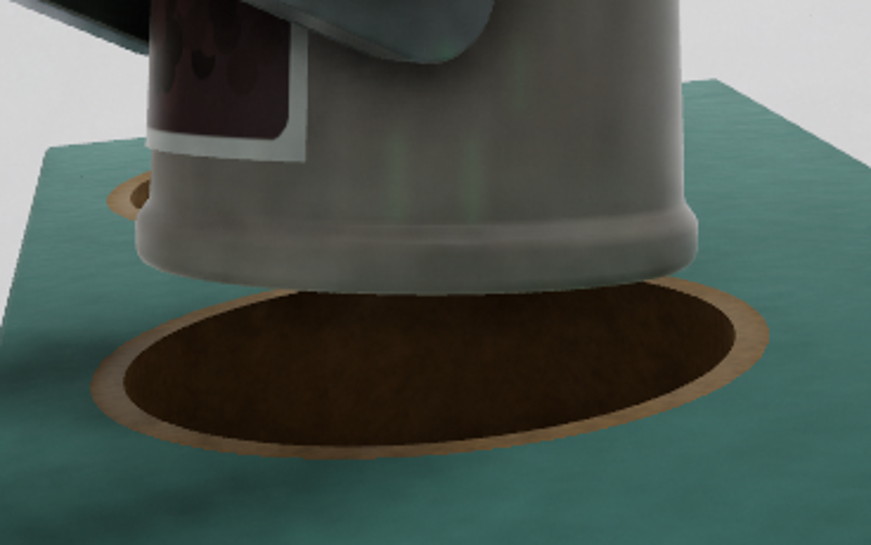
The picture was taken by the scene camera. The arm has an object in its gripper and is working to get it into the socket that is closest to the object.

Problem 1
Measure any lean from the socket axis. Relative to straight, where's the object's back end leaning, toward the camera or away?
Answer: It's leaning away from the camera.
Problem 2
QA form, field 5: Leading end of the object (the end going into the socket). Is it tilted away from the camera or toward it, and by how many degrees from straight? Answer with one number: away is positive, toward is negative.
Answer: -6.7°
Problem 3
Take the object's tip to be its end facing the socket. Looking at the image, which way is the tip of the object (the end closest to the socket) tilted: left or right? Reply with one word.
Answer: left
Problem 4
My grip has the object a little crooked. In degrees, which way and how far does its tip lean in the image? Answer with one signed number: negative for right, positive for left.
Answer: 5.7°
